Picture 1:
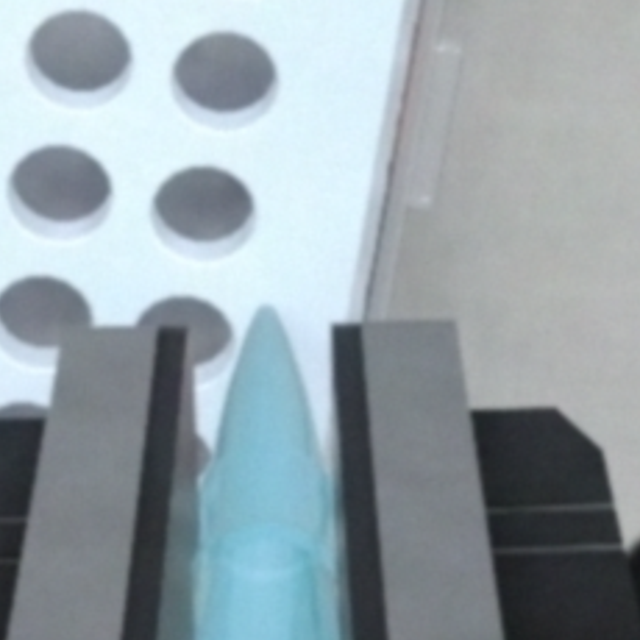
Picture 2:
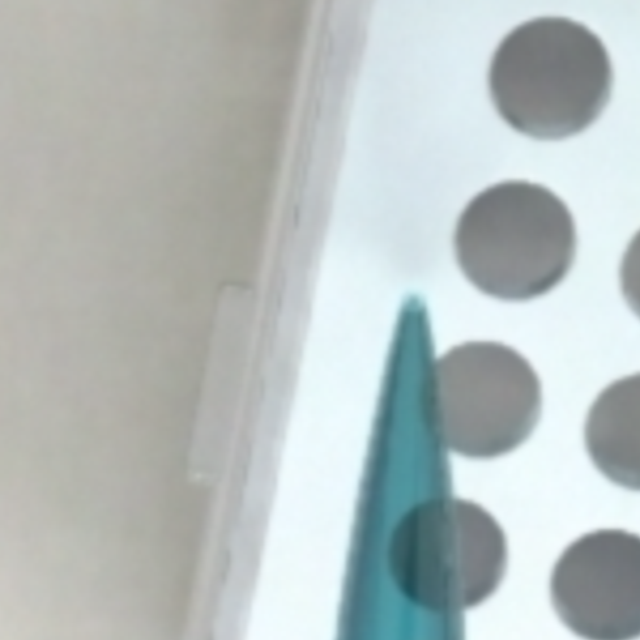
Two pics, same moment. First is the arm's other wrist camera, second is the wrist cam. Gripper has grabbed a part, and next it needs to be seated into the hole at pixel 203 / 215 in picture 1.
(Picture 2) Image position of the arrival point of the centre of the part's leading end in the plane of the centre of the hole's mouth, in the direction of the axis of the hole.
(413, 291)
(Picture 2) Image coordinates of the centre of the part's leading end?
(413, 300)
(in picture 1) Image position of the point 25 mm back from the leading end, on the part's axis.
(266, 398)
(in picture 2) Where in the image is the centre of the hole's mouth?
(481, 399)
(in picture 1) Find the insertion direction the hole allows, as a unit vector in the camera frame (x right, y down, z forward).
[0.00, -0.39, 0.92]
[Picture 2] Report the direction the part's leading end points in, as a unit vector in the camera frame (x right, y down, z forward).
[0.09, -0.44, 0.90]
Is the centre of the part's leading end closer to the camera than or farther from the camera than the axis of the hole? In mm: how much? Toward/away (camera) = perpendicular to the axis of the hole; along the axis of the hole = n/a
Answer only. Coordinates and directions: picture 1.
6.6 mm farther
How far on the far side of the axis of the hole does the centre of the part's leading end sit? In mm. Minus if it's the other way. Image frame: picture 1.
6.6
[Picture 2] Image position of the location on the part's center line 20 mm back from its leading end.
(407, 451)
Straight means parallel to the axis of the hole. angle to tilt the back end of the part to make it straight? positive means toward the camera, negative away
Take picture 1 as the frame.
-12°
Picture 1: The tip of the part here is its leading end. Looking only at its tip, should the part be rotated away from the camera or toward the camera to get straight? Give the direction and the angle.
Toward the camera, 12°
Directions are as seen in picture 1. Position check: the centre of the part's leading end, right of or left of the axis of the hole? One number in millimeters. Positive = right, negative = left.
4.9
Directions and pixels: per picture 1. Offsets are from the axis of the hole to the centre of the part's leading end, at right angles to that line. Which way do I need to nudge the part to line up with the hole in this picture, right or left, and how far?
Left, 4.9 mm
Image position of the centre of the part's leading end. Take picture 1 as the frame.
(266, 314)
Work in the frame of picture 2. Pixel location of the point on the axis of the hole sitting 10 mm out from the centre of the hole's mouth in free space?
(485, 440)
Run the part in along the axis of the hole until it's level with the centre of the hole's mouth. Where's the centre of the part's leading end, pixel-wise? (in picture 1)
(266, 299)
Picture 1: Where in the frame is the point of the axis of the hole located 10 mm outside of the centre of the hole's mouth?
(199, 272)
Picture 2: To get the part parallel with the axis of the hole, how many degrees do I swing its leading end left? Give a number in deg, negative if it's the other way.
1
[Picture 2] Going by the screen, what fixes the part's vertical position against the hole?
Bring it lower
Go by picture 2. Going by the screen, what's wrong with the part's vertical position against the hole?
It's high
